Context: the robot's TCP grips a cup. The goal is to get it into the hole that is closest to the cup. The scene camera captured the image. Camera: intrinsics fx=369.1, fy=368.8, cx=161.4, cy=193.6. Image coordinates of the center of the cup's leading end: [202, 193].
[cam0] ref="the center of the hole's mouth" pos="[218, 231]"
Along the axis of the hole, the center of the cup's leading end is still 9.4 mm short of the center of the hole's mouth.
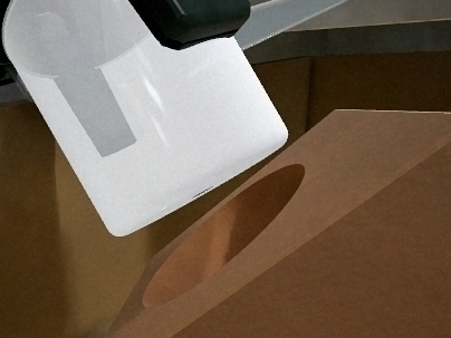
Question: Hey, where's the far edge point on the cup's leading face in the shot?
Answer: [201, 197]
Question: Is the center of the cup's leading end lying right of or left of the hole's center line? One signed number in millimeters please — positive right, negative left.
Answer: 3.1
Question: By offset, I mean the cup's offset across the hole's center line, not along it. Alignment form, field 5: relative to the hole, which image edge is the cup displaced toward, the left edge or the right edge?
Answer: Right edge
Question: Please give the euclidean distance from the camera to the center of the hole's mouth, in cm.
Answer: 8.7 cm
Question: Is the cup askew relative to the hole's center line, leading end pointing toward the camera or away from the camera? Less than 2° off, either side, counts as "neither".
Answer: Toward
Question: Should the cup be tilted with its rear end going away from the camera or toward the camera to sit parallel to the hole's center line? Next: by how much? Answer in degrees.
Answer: Toward, 8°
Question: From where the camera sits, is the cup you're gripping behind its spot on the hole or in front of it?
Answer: In front
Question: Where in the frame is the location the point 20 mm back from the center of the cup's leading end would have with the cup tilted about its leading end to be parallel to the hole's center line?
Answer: [143, 126]
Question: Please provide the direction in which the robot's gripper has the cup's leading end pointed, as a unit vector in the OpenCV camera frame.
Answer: [0.49, 0.87, -0.09]
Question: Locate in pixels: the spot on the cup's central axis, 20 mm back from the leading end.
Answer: [158, 117]
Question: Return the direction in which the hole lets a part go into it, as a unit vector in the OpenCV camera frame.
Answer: [0.66, 0.75, 0.03]
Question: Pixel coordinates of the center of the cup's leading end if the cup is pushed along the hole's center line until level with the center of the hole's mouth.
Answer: [229, 224]
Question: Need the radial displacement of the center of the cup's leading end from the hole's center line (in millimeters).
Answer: 3.7 mm
